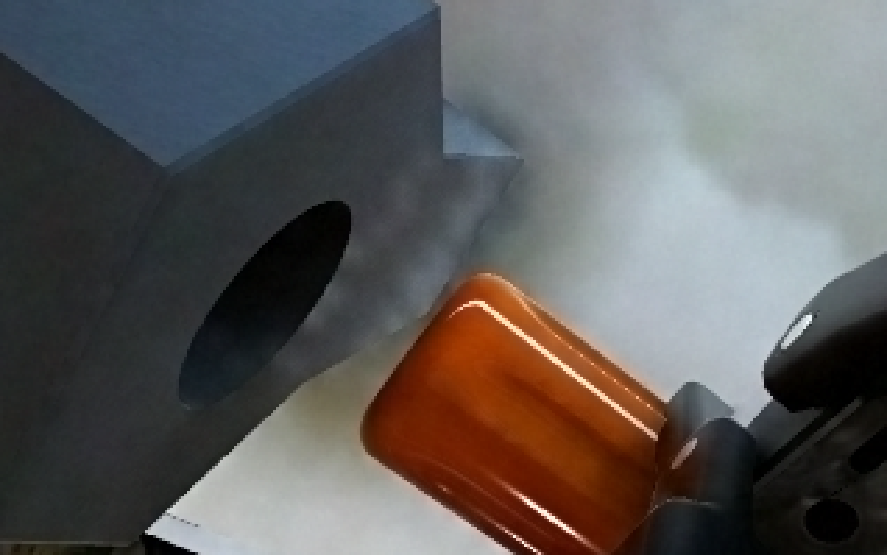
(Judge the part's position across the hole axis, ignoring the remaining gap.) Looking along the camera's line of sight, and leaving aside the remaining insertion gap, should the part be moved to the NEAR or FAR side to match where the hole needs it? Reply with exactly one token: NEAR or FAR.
NEAR

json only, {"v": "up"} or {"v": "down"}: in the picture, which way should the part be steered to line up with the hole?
{"v": "down"}

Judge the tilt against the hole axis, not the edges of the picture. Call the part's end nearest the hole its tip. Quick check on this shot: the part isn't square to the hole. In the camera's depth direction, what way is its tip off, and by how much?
Toward the camera, 7°

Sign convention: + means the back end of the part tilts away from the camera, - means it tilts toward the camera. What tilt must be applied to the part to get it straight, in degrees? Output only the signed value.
-7

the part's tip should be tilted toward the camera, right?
no
